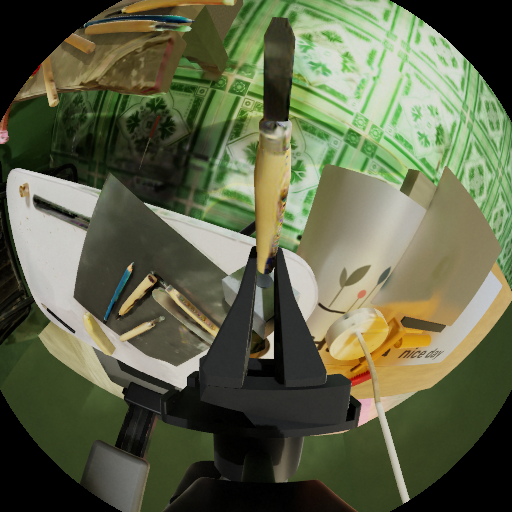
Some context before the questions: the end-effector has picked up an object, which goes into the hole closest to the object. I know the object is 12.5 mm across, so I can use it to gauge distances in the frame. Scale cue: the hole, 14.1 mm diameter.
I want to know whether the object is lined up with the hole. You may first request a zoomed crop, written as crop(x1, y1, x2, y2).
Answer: crop(220, 190, 350, 320)
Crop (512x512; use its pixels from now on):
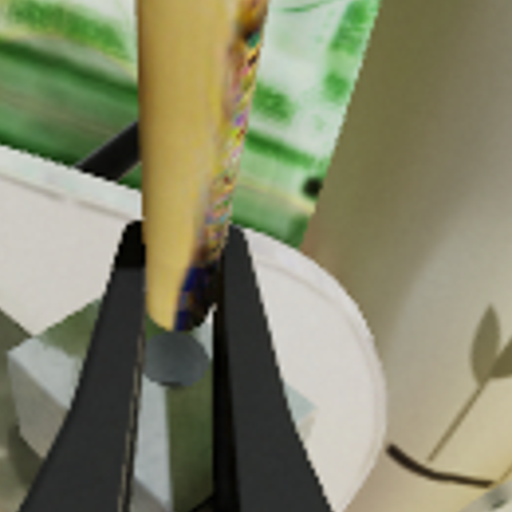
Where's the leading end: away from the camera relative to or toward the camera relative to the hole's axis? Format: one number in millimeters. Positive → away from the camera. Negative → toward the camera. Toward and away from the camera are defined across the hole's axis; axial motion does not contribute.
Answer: 2.7
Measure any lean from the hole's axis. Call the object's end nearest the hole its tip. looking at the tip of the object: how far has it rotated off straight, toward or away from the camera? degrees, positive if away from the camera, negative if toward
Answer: +24°
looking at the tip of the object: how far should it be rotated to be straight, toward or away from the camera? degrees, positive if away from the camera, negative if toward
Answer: -24°
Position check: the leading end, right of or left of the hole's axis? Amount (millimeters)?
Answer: Right, 0.2 mm
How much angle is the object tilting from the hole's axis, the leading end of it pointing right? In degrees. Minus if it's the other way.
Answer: 0
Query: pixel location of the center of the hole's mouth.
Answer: [173, 359]
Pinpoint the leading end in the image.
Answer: [179, 301]
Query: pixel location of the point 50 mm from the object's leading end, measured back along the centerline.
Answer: [189, 166]
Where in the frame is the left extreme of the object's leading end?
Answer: [145, 299]
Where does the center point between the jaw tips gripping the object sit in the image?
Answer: [183, 234]
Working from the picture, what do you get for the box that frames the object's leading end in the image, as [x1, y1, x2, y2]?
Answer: [145, 270, 212, 334]
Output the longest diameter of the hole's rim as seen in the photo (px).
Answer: 72 px
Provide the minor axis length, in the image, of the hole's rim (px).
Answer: 55 px
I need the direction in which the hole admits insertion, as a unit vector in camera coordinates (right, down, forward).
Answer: [-0.02, 0.73, 0.68]
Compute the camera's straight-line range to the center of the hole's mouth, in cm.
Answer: 15.3 cm
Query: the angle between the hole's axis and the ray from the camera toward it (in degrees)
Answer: 40°
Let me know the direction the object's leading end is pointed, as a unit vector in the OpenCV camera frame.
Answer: [0.02, 0.39, 0.92]
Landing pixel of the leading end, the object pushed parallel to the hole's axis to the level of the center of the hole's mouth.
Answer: [175, 348]
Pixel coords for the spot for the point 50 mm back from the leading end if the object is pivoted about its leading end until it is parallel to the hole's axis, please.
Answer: [196, 61]
